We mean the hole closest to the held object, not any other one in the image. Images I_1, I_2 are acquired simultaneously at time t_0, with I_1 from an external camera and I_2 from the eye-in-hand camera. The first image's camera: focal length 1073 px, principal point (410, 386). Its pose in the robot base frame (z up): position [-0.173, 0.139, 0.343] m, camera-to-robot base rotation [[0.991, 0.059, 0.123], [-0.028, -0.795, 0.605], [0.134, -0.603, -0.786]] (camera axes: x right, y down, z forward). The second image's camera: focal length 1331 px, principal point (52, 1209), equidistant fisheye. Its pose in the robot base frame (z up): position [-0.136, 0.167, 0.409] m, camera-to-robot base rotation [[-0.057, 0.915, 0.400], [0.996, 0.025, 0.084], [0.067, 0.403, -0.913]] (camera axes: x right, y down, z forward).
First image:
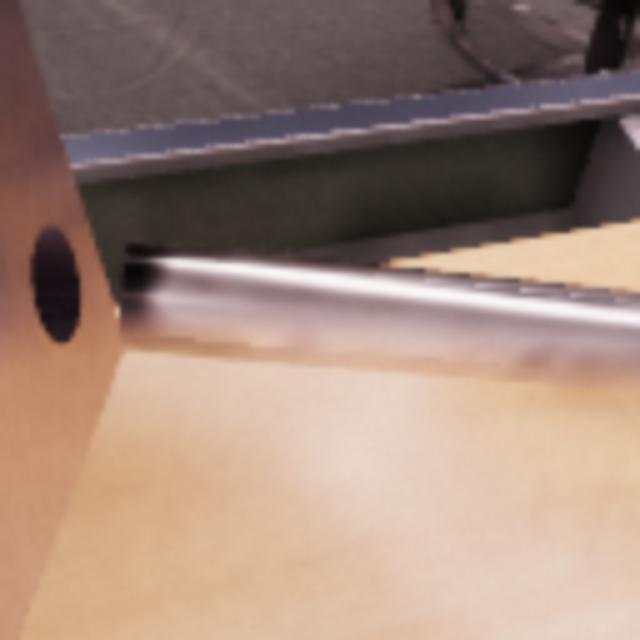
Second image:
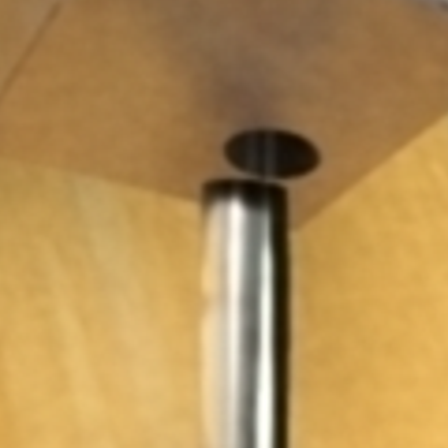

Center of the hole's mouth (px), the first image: (57, 284)
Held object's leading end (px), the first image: (121, 295)
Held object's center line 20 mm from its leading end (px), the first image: (399, 319)
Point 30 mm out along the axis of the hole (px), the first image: (469, 250)
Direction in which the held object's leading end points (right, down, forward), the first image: [-0.97, -0.07, -0.24]
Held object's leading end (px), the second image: (244, 187)
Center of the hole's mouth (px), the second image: (271, 154)
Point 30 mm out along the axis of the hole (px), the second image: (272, 420)
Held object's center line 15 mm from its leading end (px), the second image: (243, 335)
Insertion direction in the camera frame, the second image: [0.04, -0.98, -0.19]
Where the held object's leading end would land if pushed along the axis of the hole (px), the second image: (244, 142)
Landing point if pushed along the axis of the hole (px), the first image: (43, 302)
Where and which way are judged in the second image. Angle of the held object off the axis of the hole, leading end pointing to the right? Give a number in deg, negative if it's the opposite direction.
0
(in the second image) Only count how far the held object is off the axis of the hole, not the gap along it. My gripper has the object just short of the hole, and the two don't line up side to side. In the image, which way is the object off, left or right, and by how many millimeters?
Left, 3 mm
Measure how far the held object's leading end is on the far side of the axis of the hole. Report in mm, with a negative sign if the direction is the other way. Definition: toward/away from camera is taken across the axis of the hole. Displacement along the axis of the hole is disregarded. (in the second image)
-2
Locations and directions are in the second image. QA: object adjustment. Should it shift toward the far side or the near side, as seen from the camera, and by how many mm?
Far side, 2 mm
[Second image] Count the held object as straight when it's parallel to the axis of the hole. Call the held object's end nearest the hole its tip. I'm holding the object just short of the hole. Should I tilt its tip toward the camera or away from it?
Away from the camera.
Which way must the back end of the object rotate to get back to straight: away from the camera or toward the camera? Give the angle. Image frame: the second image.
Toward the camera, 19°
